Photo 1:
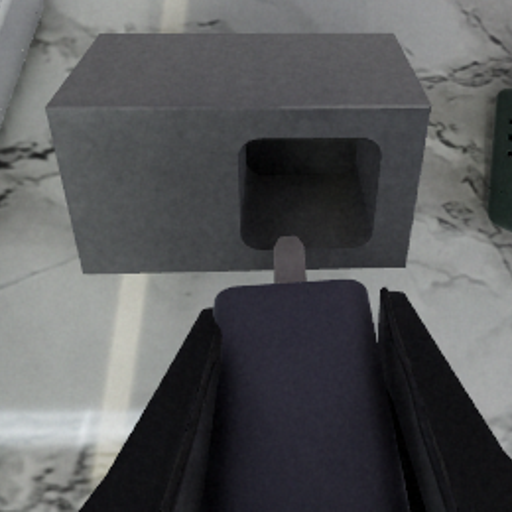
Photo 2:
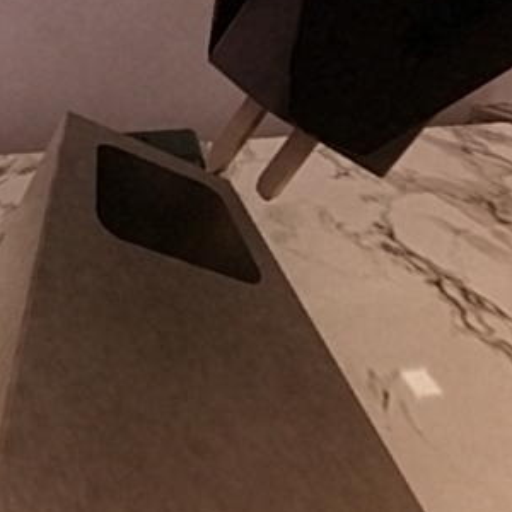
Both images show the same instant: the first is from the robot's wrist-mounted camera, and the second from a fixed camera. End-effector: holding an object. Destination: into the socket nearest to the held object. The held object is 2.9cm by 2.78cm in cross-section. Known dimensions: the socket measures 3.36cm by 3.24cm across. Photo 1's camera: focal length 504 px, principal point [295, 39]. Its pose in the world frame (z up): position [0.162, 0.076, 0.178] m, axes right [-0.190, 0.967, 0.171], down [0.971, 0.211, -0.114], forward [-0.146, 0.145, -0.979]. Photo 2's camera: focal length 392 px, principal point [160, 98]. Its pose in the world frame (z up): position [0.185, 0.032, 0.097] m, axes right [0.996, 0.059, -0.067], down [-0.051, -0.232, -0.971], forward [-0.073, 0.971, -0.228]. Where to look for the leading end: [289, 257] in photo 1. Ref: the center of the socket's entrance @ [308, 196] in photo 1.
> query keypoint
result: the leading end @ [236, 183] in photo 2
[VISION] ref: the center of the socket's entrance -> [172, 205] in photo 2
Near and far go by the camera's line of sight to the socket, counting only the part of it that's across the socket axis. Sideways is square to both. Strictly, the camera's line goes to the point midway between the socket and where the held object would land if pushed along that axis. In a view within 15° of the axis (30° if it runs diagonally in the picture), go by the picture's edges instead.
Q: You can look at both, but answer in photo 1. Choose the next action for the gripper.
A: Tilt the object's tail end 4° toward the viewer, pivoting on its leading end. Roll it 3° clockwise, as seen from its tail end. Move the object 0.005 m to the right and 0.006 m toward the viewer. Then guide it straight in.

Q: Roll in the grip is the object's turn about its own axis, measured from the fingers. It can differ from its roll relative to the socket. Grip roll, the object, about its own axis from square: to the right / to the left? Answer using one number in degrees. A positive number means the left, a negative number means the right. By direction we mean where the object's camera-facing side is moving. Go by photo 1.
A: 1

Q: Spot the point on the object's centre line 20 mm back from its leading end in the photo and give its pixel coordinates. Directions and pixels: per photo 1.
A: [294, 351]

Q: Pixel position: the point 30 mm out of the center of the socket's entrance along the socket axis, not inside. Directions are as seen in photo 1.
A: [319, 314]

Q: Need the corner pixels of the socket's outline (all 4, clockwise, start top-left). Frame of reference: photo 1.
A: [237, 138], [383, 137], [371, 247], [241, 250]

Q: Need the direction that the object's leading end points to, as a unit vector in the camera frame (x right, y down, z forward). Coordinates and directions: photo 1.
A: [-0.05, -0.48, 0.87]

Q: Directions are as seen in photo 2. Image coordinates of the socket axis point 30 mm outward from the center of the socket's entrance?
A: [251, 77]

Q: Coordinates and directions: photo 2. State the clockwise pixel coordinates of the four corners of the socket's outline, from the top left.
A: [96, 138], [217, 189], [270, 291], [95, 231]

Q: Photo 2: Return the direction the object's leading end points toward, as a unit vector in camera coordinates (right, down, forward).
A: [-0.53, 0.82, 0.20]

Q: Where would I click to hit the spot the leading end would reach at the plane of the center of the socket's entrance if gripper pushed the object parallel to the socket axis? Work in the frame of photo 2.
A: [205, 230]

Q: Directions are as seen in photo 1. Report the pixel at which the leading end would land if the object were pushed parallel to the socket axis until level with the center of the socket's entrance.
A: [287, 218]
